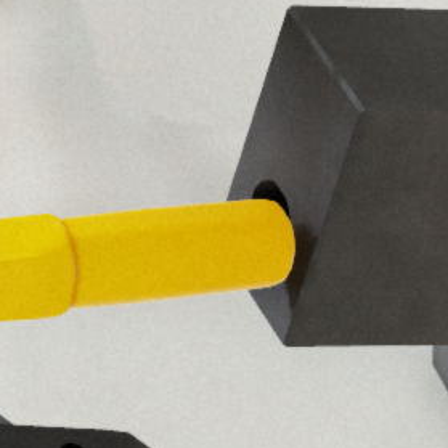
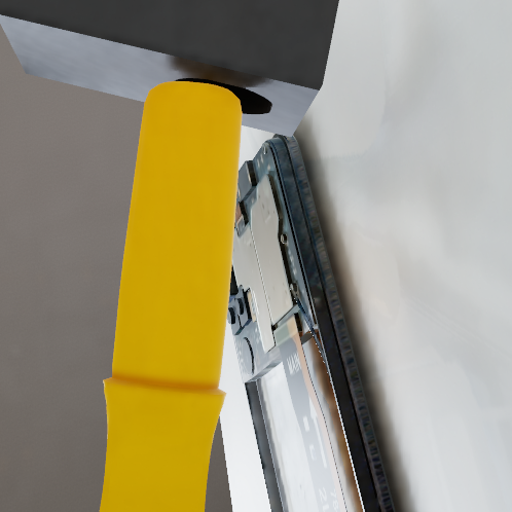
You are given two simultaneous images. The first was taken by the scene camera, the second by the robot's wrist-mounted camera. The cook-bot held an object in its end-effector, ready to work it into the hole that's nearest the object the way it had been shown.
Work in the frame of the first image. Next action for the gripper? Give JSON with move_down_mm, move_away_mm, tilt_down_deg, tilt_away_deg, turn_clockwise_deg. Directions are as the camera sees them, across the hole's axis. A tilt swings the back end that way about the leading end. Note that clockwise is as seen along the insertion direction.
{"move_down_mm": -1.6, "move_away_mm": 7.8, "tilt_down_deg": -6, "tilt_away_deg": -6, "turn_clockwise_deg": 0}
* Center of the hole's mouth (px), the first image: (267,228)
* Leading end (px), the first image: (283,240)
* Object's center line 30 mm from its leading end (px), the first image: (63,264)
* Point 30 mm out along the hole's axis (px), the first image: (58,227)
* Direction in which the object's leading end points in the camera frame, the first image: [0.92, -0.10, 0.37]
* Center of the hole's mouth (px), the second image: (222,96)
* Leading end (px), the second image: (195,88)
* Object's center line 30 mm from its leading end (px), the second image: (166,376)
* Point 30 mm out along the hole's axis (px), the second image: (161,358)
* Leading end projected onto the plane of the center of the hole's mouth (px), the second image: (198,74)
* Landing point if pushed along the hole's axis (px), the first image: (296,240)
